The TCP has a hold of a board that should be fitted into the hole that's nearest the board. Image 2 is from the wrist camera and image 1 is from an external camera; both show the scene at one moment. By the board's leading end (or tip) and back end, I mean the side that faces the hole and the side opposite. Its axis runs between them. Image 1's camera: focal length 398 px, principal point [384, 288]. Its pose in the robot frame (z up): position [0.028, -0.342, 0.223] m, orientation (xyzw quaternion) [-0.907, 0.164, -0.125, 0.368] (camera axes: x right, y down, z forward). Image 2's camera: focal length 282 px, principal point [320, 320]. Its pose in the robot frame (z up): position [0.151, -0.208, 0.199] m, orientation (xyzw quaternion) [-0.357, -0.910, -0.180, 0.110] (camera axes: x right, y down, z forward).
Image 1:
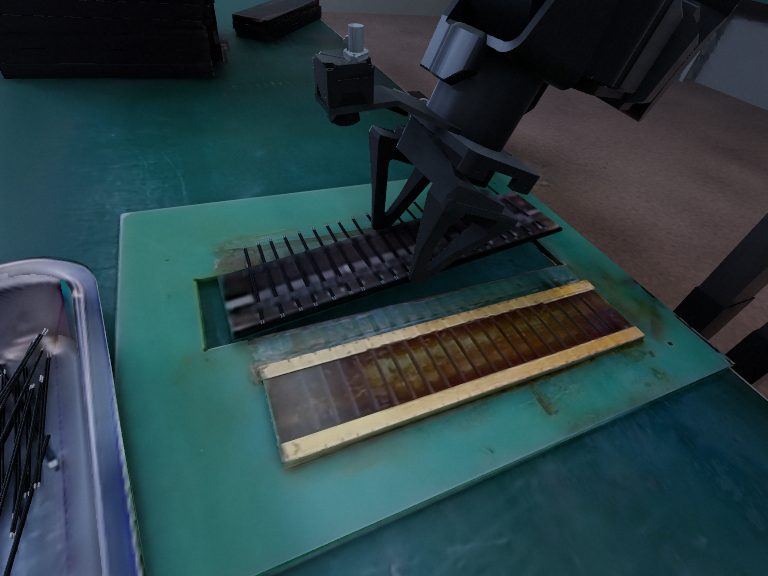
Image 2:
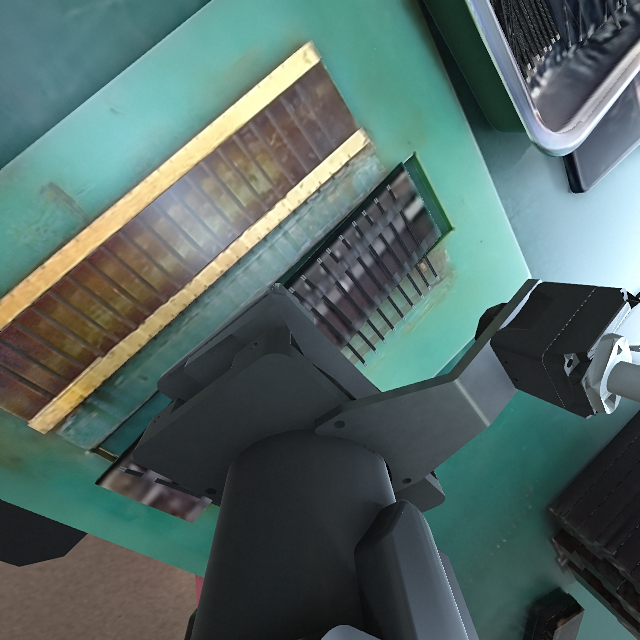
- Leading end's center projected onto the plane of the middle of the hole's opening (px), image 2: [293, 326]

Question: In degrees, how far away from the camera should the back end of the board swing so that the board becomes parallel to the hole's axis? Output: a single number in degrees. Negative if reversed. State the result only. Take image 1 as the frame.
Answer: 1
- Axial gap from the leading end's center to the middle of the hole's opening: 19 mm
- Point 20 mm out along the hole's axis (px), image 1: [399, 252]
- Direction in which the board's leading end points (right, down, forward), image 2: [-0.43, -0.20, 0.88]

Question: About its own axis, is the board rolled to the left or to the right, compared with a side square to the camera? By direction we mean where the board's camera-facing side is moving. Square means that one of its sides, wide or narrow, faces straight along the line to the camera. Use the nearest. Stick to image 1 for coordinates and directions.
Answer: Right

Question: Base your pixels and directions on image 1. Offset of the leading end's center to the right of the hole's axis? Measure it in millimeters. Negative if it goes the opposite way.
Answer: 1

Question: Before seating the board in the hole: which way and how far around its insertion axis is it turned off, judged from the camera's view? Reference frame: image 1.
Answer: counterclockwise 2°

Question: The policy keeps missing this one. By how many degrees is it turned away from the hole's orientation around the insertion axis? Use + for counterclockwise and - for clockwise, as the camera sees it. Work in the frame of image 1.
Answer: 2°
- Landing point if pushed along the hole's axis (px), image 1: [397, 271]
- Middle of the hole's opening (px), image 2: [294, 327]
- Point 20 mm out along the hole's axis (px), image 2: [301, 335]
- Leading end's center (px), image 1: [400, 253]
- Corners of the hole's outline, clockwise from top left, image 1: [195, 279], [516, 220], [562, 263], [205, 350]
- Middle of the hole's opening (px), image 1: [396, 270]
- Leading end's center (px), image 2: [299, 334]

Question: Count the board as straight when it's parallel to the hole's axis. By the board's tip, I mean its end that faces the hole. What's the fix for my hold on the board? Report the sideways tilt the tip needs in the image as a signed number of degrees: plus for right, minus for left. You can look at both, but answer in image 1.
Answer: -7°

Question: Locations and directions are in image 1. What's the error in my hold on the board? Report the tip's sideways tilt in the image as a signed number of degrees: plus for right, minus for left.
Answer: 7°
